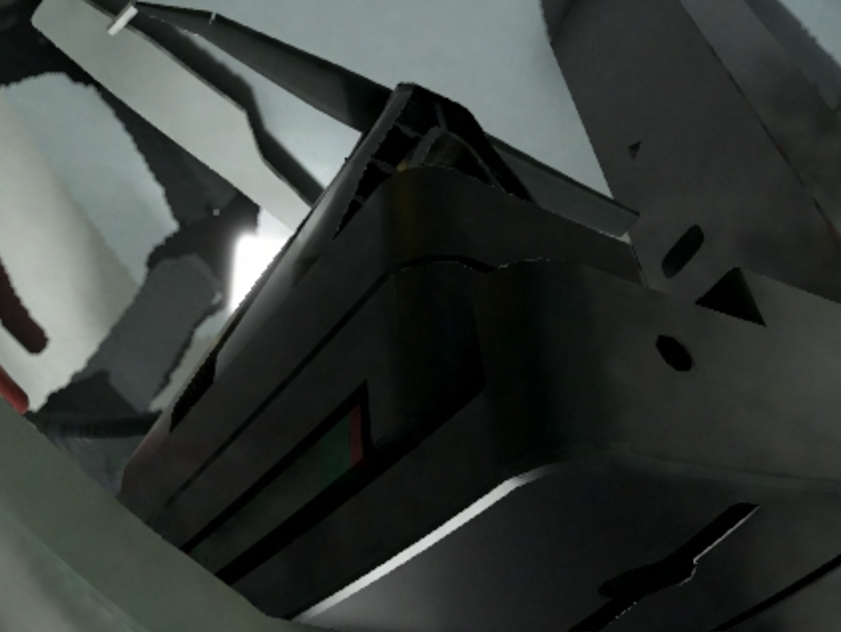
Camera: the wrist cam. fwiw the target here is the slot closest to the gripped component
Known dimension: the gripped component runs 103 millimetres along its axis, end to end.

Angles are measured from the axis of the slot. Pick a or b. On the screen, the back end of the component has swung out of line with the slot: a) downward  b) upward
b

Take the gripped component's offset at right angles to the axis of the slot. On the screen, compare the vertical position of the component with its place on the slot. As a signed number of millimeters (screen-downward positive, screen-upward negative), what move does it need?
+2.4 mm

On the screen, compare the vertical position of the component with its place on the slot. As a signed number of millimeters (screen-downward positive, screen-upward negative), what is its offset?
-2.4 mm

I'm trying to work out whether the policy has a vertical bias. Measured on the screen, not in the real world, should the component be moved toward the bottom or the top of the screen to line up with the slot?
Bottom

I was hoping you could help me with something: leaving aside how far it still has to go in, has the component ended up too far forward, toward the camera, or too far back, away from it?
back

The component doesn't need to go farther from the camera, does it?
No, it doesn't.

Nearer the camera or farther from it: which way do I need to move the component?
Nearer the camera.
